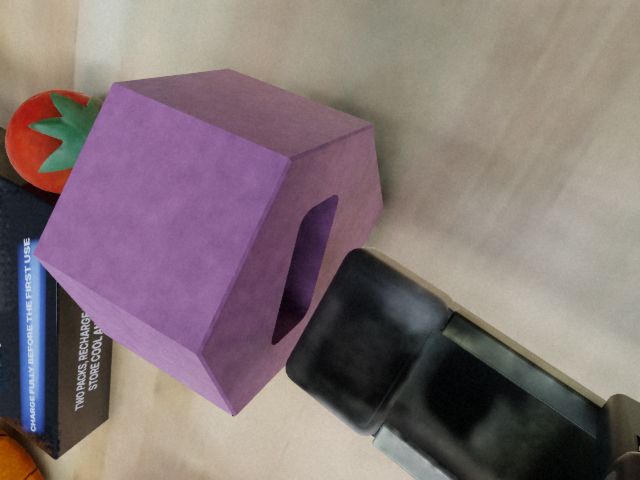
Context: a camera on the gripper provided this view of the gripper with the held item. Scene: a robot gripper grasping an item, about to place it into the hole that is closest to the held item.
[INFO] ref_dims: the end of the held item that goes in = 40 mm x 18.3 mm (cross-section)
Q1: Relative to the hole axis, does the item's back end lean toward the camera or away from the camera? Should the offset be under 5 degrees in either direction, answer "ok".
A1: ok
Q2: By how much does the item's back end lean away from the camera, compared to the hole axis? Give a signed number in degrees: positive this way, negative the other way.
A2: -1
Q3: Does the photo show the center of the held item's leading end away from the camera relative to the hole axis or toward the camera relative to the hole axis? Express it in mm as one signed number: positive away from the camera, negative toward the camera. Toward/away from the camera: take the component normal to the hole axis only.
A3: -0.8
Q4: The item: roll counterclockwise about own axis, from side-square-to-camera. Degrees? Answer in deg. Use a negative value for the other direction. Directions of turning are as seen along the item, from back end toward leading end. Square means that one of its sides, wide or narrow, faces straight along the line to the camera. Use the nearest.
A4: 20
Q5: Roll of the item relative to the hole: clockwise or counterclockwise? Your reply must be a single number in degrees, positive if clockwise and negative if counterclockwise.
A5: 19
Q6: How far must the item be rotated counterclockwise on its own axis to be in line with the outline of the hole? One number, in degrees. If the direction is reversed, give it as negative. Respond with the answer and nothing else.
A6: 19
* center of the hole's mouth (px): (304,271)
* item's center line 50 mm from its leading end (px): (491,425)
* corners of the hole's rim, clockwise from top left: (301,214), (341,190), (307,315), (269,351)
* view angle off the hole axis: 71 degrees
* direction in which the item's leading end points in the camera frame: [-0.78, -0.52, 0.35]
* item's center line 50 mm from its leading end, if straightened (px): (505,399)
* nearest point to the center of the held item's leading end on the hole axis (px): (334,286)
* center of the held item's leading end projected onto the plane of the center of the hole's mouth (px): (294,289)
